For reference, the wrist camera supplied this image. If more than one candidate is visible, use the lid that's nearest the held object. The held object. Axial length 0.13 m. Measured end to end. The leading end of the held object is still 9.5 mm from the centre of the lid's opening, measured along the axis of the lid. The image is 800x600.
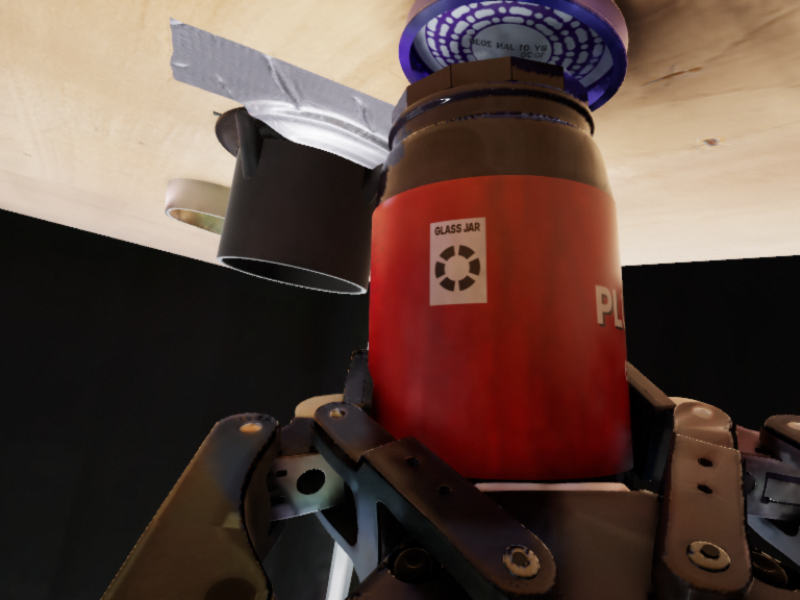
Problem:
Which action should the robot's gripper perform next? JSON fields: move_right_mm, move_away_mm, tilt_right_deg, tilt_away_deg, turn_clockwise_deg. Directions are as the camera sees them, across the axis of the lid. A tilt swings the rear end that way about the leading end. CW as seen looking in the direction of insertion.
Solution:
{"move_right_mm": 3.8, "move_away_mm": -8.0, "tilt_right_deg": -10, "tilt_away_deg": 1, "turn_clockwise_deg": 0}
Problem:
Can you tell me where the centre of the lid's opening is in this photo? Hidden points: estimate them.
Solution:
(506, 71)
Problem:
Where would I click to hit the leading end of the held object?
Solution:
(487, 112)
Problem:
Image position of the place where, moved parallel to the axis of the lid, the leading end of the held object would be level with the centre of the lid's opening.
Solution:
(492, 85)
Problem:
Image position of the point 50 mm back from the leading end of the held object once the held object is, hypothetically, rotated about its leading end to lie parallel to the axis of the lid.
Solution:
(459, 266)
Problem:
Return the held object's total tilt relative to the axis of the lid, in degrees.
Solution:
10°
